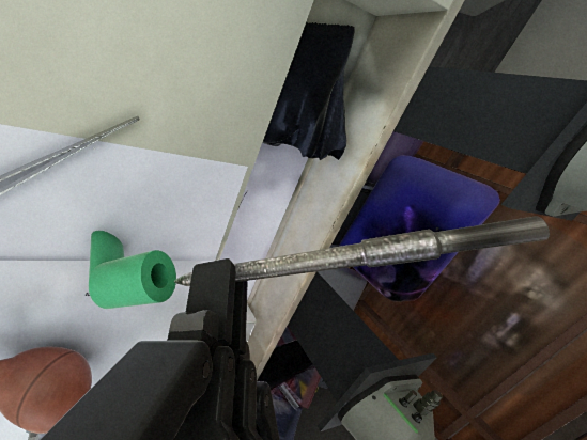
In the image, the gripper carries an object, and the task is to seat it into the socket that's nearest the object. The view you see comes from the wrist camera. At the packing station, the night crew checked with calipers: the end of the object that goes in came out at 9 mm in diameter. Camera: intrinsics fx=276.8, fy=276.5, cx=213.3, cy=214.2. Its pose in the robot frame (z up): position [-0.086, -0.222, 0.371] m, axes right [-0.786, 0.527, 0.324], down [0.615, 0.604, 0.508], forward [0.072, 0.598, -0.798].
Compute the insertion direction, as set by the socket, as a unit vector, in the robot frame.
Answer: [0.84, 0.00, -0.54]
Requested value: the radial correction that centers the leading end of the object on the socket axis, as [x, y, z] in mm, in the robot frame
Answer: [-1.6, -4.1, -2.6]
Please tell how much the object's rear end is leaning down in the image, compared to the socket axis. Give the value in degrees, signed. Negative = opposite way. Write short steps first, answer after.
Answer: Leading end at [174, 281]
50 mm back along its center line: [259, 269]
If it were straight, that would be at [255, 268]
The difference has a component of 1.5 px down in the image
At about 2.13 px/mm, that's 1.5 / 2.13 = 0.7 mm
Its rear end leans asin(0.7 / 50) = 1° that way, so its leading end points up in the image
Answer: +1
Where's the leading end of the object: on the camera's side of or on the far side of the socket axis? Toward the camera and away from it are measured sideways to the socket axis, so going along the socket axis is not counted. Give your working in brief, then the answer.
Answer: Leading end at [174, 281], socket at [159, 275]
Gap along the axis ≈ 8.9 mm
Pushed straight in, it lands at [163, 283]
Its miss has a component of 2.0 px away from the camera
Scale that way ≈ 1.2 px/mm
Offset = 2.0 / 1.2 = 1.7 mm
Answer: Far side
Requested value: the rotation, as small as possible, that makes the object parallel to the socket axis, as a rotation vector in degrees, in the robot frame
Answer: [3, 2, 4]
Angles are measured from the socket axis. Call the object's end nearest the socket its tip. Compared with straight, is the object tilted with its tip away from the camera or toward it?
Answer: It's tilted with its tip toward the camera.
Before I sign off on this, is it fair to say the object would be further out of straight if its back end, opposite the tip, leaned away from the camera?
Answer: Yes
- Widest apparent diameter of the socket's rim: 26 px
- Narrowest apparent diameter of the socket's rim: 17 px
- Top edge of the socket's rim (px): [158, 263]
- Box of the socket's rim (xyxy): [150, 263, 168, 288]
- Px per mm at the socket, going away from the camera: 1.2
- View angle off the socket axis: 47°
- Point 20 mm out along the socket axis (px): [187, 270]
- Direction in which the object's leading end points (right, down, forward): [-0.88, 0.22, 0.41]
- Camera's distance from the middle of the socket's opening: 16.6 cm
